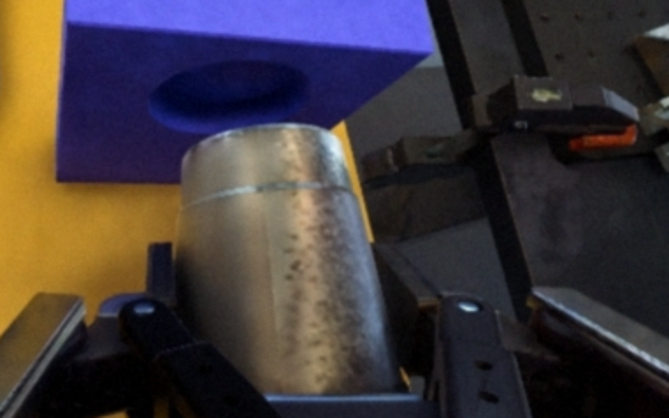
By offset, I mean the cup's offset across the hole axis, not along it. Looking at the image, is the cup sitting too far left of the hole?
No
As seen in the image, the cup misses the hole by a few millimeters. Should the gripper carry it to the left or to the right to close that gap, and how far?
To the left, 8.1 mm
